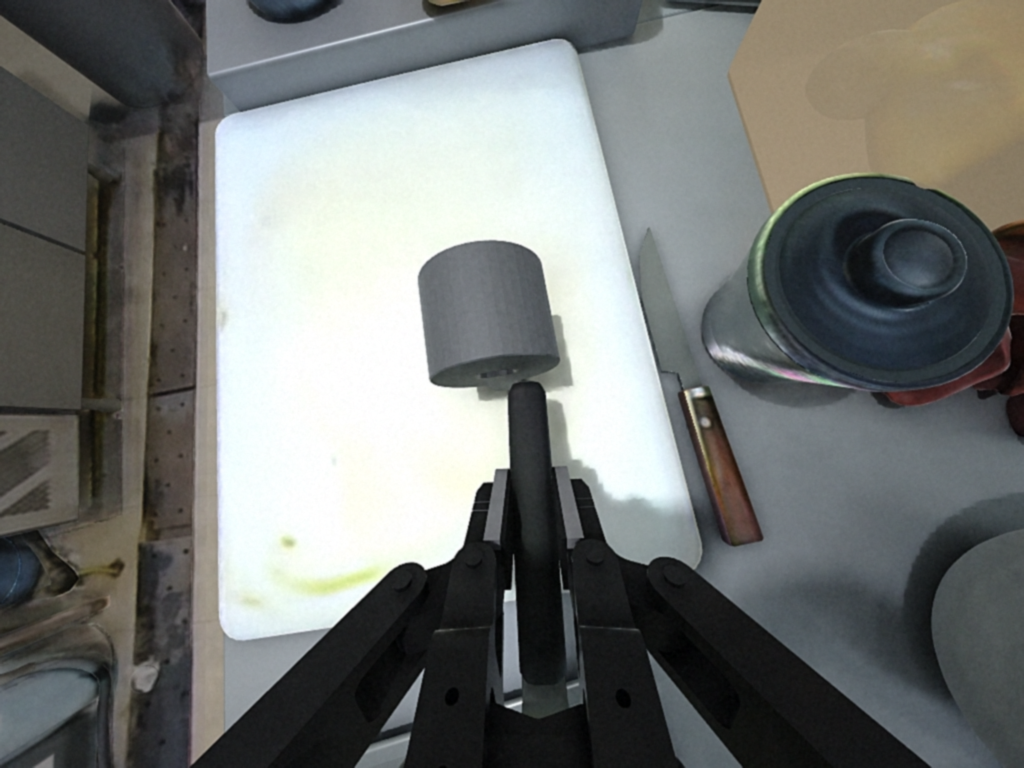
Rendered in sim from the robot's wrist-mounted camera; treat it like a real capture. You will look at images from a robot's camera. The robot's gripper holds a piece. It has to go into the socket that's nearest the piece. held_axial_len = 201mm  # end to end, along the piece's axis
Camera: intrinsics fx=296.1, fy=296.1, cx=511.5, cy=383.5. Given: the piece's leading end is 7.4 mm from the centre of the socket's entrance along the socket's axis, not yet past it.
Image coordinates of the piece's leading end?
[525, 383]
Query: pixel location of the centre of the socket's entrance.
[496, 373]
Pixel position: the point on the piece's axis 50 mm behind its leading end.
[533, 501]
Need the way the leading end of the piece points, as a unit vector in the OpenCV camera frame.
[-0.04, -0.91, 0.40]
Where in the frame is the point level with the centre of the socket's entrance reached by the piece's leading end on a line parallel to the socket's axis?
[523, 368]
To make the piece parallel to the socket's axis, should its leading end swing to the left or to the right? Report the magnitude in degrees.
left, 6°
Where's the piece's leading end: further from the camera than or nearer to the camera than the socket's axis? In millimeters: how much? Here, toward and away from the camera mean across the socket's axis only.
Unclear from this view: probably between 9 mm nearer and 1 mm further. A closer look or another angle would help.
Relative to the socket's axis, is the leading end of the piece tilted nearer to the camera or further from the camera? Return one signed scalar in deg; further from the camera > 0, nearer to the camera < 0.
15
